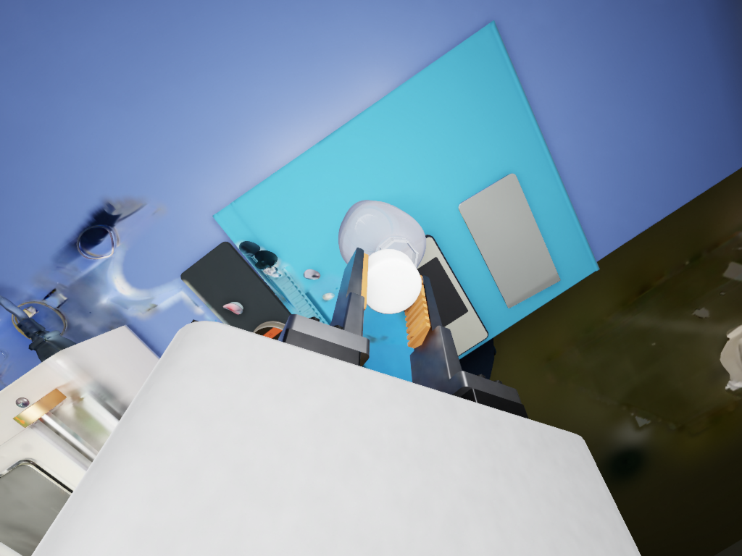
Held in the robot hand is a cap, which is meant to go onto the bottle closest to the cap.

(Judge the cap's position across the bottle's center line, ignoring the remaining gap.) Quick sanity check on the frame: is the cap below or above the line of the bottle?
Below

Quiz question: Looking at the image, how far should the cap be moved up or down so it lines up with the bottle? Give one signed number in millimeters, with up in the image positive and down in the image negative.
+3.5 mm

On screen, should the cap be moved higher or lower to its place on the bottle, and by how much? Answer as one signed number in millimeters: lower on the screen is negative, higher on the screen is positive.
+3.5 mm

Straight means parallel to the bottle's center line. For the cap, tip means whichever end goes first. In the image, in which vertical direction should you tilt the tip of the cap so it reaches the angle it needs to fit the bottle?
Down

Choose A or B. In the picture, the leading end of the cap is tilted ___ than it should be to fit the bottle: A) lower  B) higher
B

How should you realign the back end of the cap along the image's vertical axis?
Tilt it up

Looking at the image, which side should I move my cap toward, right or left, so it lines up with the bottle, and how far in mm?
Right, 11.9 mm
